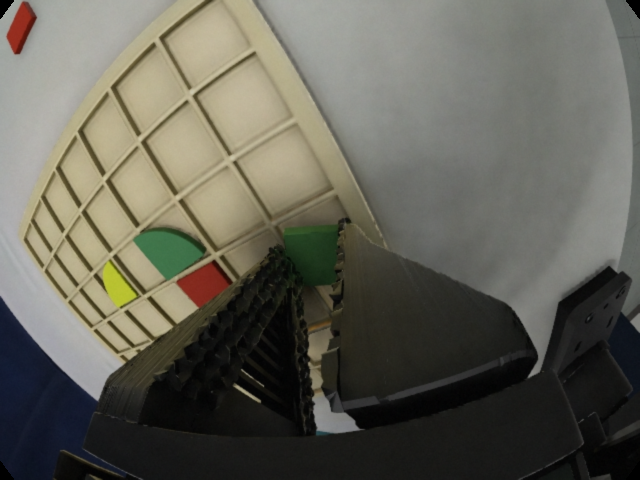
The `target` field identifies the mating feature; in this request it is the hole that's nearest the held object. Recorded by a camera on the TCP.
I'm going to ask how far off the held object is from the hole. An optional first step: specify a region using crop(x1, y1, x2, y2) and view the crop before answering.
crop(240, 160, 410, 330)
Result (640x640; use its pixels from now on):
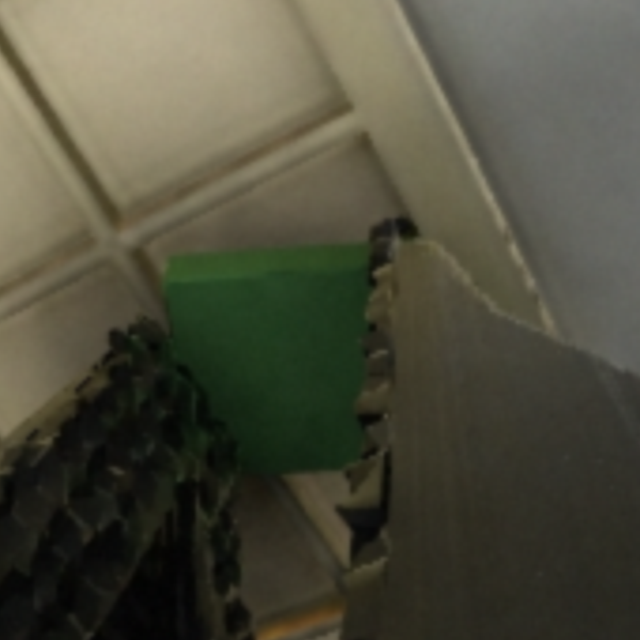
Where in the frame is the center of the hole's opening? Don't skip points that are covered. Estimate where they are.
(308, 299)
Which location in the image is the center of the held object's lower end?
(308, 352)
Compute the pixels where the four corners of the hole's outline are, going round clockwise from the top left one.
(126, 250), (366, 130), (480, 346), (258, 443)
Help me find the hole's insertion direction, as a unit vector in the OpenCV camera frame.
[0.01, -0.48, 0.88]
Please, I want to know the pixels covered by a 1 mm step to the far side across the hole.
8.4
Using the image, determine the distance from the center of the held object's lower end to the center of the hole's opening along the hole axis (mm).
4
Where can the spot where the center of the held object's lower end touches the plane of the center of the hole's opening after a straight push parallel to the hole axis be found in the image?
(308, 334)
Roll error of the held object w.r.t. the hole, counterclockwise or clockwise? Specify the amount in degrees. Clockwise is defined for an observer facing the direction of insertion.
23.9 deg clockwise
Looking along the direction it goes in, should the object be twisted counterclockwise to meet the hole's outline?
Yes.
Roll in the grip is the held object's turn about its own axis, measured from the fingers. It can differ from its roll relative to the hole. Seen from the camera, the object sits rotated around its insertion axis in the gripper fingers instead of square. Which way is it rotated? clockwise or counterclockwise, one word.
clockwise
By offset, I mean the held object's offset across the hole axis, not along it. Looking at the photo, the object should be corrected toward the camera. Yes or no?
Yes
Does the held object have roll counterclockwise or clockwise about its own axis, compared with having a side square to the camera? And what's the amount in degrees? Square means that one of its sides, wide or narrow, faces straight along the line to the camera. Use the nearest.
3.6 deg counterclockwise
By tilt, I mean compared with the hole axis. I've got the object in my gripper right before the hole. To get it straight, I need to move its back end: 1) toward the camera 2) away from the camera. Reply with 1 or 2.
1
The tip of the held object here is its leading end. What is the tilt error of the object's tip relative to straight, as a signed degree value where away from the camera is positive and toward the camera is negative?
-5.4°
